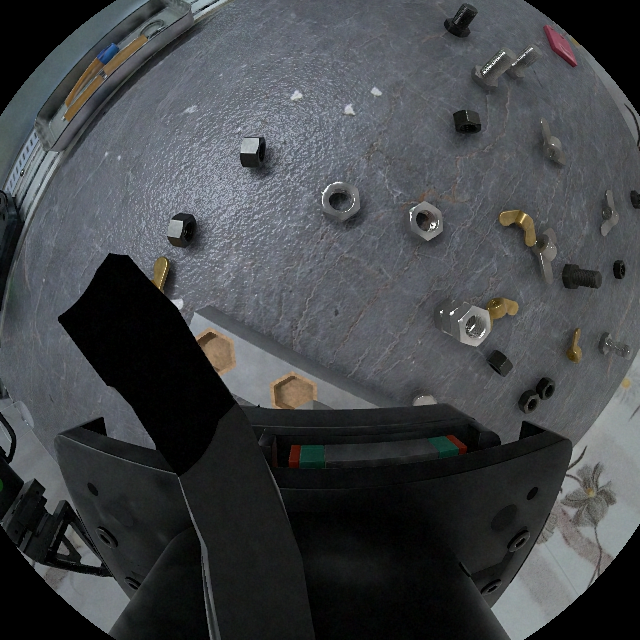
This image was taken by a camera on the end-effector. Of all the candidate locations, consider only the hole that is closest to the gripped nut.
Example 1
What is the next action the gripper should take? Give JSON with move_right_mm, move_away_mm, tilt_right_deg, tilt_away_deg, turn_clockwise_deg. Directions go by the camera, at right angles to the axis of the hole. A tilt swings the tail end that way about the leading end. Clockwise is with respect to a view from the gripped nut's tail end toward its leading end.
{"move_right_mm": -13.2, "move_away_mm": 3.0, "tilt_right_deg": 0, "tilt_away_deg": 2, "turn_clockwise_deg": 0}

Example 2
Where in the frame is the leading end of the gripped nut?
(313, 420)

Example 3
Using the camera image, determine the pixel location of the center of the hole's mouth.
(293, 395)

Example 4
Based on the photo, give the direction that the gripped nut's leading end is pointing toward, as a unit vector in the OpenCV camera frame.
[-0.01, -0.18, 0.98]

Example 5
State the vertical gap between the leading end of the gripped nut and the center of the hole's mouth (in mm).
30 mm

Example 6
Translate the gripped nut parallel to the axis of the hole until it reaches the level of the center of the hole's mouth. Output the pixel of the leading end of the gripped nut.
(314, 393)
